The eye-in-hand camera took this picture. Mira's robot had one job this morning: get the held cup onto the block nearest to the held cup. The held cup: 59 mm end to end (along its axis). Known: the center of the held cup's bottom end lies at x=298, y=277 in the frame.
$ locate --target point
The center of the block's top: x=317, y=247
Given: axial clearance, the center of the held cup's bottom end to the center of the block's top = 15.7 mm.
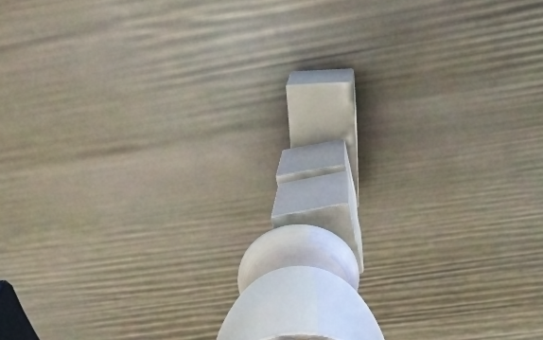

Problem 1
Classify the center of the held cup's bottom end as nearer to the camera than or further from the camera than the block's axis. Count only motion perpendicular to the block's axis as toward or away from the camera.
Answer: further
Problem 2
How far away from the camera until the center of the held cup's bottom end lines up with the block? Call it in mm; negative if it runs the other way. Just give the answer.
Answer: -2.6
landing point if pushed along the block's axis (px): x=300, y=251
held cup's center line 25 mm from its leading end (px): x=299, y=325
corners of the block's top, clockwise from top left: x=268, y=218, x=348, y=203, x=365, y=274, x=288, y=287
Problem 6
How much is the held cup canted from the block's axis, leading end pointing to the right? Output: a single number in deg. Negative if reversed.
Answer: -4
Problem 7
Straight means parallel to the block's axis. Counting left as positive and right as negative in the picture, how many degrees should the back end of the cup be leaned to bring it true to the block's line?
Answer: 4°
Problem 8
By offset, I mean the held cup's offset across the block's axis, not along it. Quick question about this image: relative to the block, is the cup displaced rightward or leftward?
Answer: It's displaced leftward.
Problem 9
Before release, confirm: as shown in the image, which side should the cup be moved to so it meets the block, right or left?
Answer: Right
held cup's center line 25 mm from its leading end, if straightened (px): x=294, y=326
